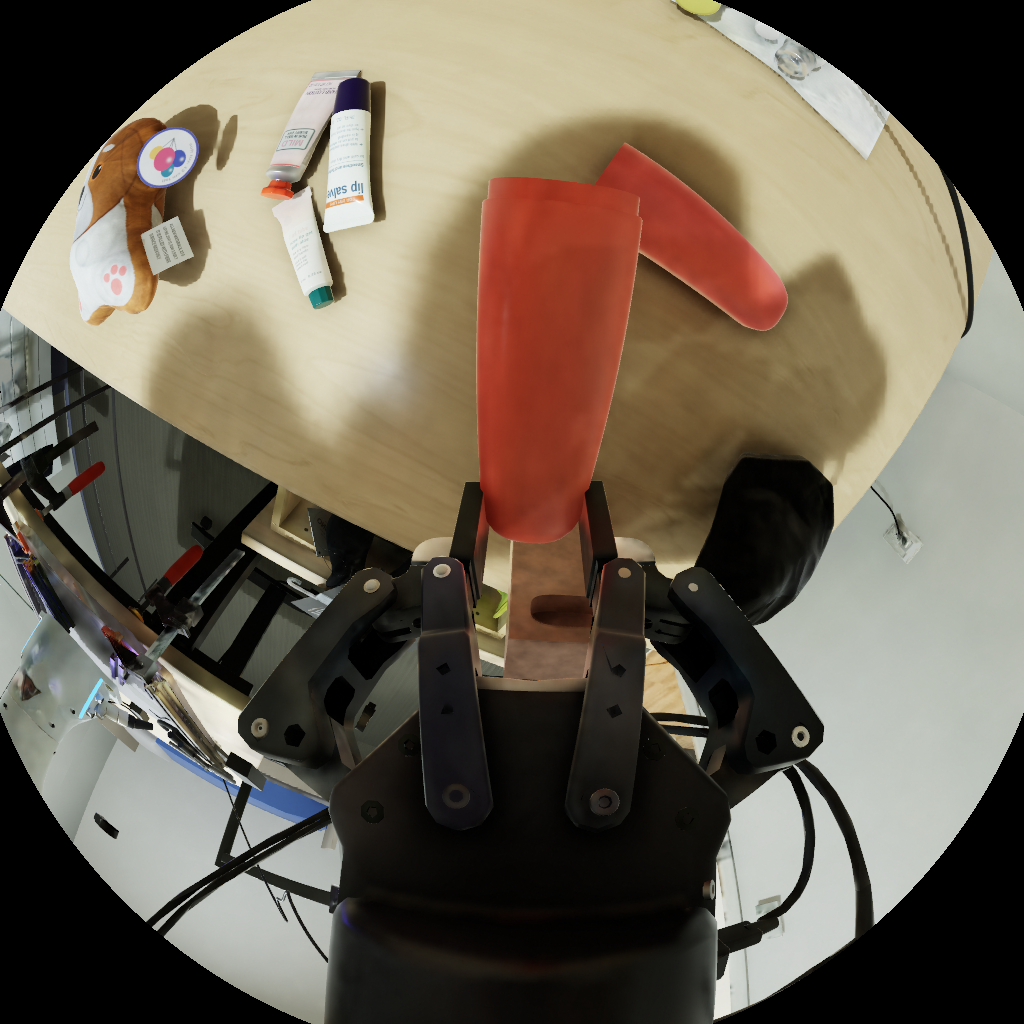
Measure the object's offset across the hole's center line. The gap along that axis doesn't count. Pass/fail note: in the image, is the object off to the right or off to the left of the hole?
Off to the left
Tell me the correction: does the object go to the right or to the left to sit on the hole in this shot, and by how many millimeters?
To the right, 23.0 millimeters
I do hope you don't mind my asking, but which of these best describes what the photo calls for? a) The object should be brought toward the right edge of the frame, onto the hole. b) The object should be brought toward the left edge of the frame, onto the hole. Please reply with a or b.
a
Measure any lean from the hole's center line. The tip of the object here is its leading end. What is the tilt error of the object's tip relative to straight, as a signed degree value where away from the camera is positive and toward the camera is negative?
+4.0°
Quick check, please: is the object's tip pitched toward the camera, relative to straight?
No
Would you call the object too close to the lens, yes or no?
No
